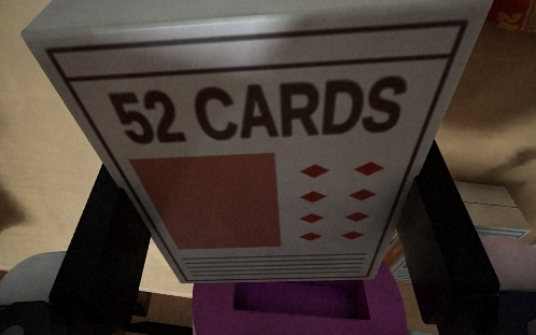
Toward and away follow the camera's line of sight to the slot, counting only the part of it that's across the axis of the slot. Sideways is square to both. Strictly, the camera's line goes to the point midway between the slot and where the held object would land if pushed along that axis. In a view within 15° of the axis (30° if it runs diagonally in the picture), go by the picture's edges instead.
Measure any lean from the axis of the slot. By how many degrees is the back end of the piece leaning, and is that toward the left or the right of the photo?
11°, toward the left.
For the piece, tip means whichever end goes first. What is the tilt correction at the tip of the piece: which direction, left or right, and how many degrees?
Left, 11°
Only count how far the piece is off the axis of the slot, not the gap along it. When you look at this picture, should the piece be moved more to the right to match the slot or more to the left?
right
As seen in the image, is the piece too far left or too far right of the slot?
Too far left
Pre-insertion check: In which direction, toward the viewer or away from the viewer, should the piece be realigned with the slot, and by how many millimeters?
Away from the viewer, 21 mm
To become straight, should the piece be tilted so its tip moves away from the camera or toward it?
It should be tilted so its tip moves toward the camera.
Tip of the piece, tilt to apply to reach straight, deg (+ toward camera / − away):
7°
